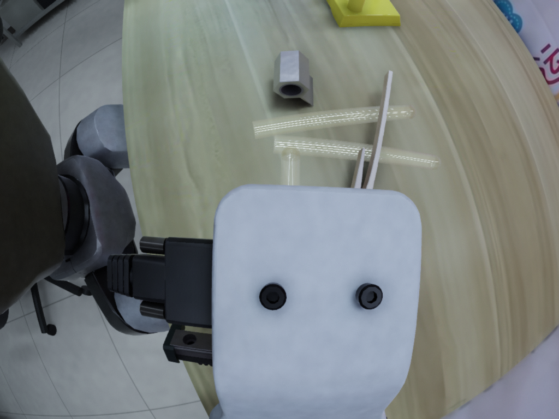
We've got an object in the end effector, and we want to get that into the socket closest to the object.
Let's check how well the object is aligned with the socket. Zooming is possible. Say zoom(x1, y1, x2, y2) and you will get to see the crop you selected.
zoom(220, 80, 390, 250)
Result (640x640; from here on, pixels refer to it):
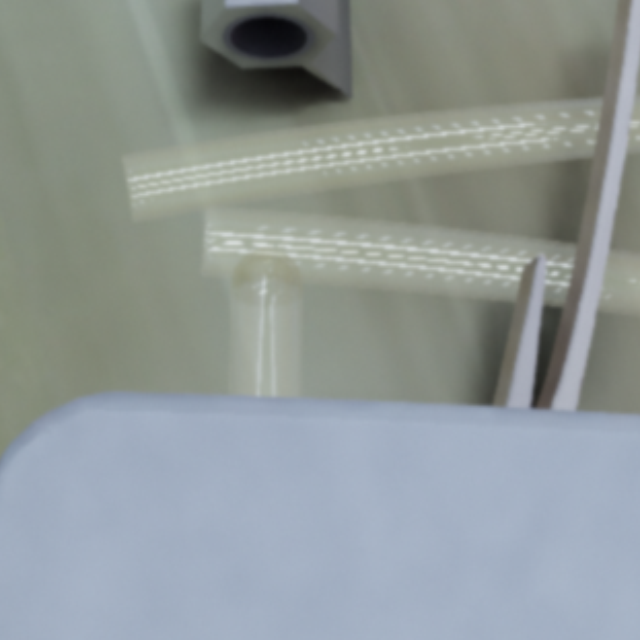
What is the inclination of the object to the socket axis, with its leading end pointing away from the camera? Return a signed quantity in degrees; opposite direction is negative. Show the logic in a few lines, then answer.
If it were straight, the object would be seen about 69° from end-on
It's seen about 64° from end-on
Its tail end leans 69 - 64 = 5° toward the camera, so its leading end points away from the camera
So: +5
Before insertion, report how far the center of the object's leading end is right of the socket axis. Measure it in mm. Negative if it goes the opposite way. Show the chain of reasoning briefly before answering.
Leading end at (267, 252), socket at (268, 37)
Gap along the axis ≈ 48.3 mm
Pushed straight in, it lands at (269, 43)
Its miss has a component of 1.4 px right
Scale that way ≈ 4.76 px/mm
Offset = 1.4 / 4.76 = 0.3 mm
So: +0.3
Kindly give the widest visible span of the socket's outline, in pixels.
77 px
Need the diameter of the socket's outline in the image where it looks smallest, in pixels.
40 px
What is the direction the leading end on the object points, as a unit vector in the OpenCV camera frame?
[0.02, -0.97, 0.22]
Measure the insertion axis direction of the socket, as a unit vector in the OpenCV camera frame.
[0.03, -0.99, 0.12]
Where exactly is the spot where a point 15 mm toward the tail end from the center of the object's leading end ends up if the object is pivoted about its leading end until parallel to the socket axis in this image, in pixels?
(265, 325)
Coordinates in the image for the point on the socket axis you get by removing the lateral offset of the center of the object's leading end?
(265, 248)
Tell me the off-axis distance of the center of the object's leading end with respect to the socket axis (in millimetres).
2.2 mm
